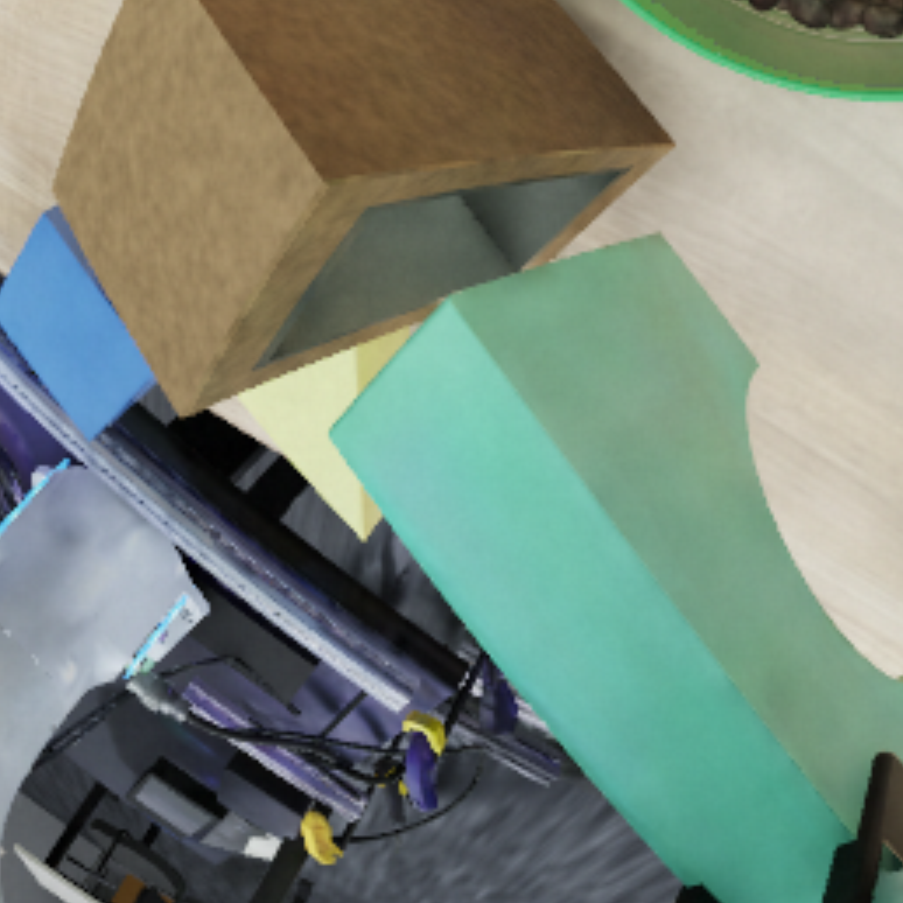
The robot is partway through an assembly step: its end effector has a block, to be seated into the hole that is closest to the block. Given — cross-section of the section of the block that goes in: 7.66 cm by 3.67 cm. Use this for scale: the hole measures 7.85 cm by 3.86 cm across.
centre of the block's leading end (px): (511, 313)
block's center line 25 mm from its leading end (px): (592, 420)
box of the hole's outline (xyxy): [268, 170, 624, 361]
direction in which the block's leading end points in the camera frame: [-0.60, -0.80, -0.10]
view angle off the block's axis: 79°
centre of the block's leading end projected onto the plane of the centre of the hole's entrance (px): (461, 246)
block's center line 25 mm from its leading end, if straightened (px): (591, 421)
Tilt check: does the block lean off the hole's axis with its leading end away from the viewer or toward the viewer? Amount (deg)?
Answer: 1° toward
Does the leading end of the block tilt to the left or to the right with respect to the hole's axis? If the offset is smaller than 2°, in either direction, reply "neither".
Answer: neither
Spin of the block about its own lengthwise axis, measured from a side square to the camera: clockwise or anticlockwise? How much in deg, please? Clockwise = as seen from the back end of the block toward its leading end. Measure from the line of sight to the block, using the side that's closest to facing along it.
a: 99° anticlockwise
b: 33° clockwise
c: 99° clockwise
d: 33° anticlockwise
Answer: d
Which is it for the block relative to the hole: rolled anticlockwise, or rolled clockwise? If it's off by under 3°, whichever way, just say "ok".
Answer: ok
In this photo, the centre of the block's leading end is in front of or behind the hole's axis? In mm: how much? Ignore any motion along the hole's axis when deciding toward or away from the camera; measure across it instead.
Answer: Can't tell exactly from this view: probably between 12.0 mm in front and 1.0 mm in front. I'd look again from closer, or from another side.
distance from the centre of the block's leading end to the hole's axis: 2.9 mm
